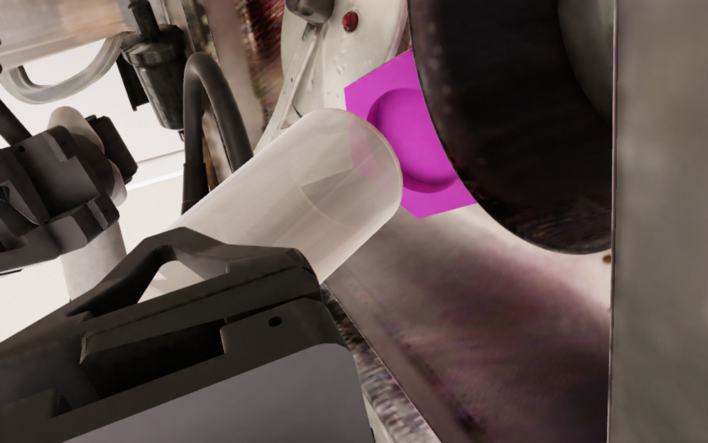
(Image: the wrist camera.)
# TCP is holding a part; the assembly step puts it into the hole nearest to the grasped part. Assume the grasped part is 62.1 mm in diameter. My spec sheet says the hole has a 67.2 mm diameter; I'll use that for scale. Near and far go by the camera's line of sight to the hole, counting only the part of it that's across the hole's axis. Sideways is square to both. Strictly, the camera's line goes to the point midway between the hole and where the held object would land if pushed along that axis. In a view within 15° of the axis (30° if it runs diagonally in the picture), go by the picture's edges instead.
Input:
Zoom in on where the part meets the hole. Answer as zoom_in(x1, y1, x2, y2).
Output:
zoom_in(170, 0, 520, 350)
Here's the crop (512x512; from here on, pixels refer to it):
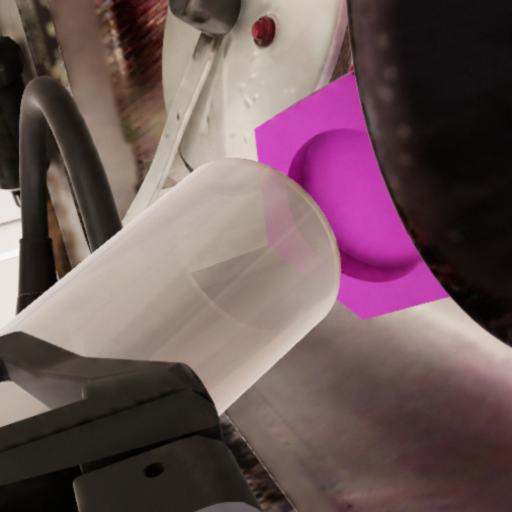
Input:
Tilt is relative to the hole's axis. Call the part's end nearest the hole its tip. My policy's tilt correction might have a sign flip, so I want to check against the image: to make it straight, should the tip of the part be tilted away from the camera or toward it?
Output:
The tip should be tilted toward the camera.
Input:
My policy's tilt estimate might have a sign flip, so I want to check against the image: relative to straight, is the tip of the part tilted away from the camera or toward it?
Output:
The tip is tilted away from the camera.
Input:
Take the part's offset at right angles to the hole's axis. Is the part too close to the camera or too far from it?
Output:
Too close
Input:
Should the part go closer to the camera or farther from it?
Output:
Farther
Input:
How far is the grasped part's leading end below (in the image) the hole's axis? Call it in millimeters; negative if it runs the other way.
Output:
-12
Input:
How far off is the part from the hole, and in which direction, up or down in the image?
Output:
12 mm up
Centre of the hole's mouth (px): (356, 209)
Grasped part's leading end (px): (253, 250)
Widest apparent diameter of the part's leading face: 196 px
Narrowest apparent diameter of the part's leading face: 146 px
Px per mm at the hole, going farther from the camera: 2.0
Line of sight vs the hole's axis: 39.3°
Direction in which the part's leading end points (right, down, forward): [0.48, -0.51, 0.71]
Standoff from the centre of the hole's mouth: 78 mm
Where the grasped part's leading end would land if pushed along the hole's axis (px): (369, 157)
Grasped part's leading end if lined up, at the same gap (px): (245, 305)
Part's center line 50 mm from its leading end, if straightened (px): (151, 332)
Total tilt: 5.5°
